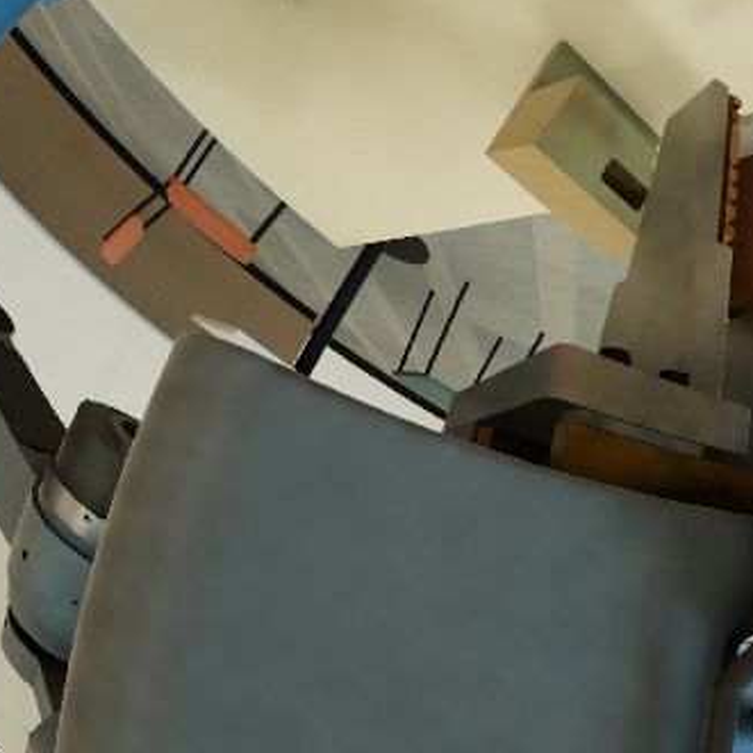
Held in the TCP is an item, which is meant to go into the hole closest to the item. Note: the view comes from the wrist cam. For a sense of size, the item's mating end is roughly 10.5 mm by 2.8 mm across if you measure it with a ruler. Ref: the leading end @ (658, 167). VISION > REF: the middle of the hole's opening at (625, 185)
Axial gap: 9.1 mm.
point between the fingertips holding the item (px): (734, 128)
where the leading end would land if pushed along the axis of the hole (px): (636, 169)
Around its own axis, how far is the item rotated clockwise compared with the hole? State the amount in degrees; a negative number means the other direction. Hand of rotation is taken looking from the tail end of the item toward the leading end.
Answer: -18
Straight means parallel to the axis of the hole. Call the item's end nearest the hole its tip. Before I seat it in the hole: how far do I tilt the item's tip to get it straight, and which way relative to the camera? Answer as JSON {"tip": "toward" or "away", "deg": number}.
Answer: {"tip": "toward", "deg": 9}
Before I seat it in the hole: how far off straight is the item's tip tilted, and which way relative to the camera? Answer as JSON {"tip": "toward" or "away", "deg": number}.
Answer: {"tip": "away", "deg": 9}
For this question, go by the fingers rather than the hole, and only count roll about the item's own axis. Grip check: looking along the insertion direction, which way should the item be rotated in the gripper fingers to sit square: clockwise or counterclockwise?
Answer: Clockwise
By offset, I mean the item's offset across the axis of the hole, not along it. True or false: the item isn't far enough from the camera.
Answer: False
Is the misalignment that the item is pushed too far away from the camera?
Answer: Yes
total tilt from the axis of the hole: 11°
